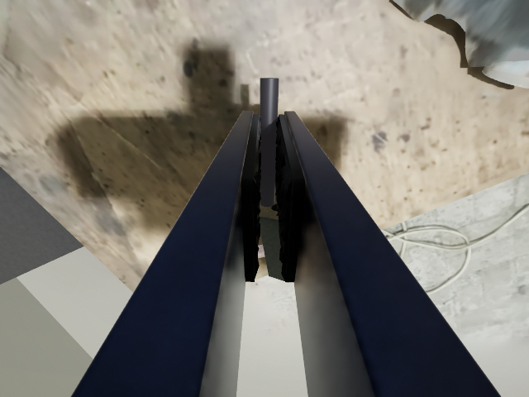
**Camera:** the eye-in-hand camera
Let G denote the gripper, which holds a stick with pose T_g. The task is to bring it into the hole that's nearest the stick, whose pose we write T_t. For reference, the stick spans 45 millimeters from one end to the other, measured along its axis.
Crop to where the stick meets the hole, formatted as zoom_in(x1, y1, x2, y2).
zoom_in(190, 130, 350, 290)
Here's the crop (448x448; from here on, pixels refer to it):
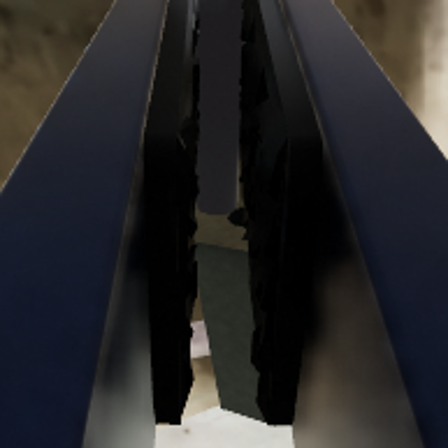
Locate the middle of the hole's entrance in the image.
(248, 215)
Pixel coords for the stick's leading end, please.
(216, 205)
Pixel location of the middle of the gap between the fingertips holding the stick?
(219, 54)
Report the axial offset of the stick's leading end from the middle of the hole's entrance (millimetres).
6.6 mm
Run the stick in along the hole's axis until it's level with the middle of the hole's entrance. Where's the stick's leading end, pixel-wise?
(223, 244)
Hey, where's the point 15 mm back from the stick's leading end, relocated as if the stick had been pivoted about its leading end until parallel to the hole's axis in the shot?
(201, 107)
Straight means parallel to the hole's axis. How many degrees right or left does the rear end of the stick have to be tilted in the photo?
9° left.
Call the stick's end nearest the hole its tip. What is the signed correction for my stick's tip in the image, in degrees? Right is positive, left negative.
9°
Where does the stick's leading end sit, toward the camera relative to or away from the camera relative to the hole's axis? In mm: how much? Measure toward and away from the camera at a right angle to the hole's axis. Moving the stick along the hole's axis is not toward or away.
Toward, 7.2 mm
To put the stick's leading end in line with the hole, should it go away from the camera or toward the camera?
Away
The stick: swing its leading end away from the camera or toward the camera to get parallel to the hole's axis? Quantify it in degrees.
Toward, 1°
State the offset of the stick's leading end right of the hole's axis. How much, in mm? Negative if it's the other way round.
-4.4
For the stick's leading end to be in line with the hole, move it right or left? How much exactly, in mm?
Right, 4.4 mm
